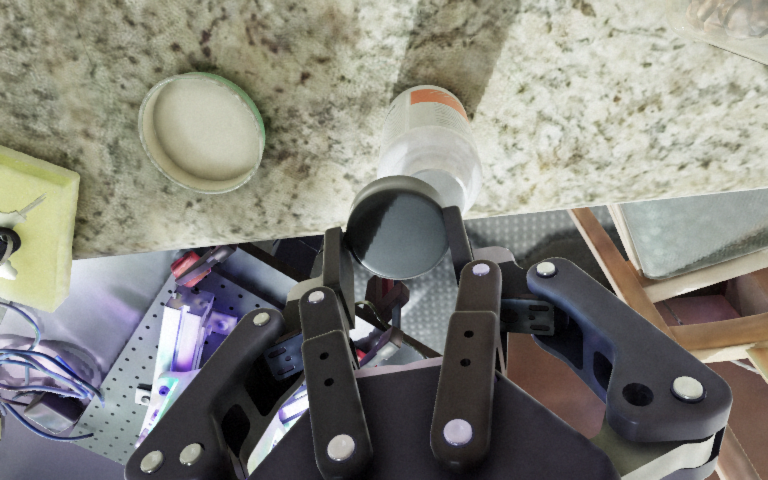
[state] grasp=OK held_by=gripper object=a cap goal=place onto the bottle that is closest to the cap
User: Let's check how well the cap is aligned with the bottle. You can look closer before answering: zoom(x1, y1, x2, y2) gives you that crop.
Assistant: zoom(290, 130, 500, 340)
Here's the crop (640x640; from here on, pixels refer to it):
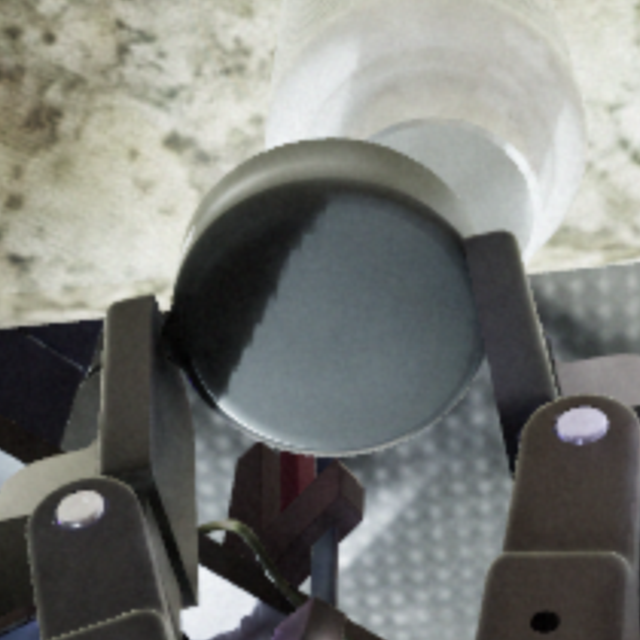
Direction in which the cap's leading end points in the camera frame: [0.03, -0.51, 0.86]
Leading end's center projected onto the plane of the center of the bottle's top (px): (333, 207)
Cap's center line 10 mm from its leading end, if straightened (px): (329, 314)
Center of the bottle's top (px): (431, 219)
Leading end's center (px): (330, 276)
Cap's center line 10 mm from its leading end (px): (330, 314)
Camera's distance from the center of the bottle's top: 22.4 cm
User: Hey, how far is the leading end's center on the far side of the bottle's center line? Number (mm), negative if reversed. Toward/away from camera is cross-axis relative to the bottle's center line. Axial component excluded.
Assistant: -2.3
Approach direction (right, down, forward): [0.04, -0.51, 0.86]
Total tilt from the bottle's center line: 0.8°
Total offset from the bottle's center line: 14.1 mm
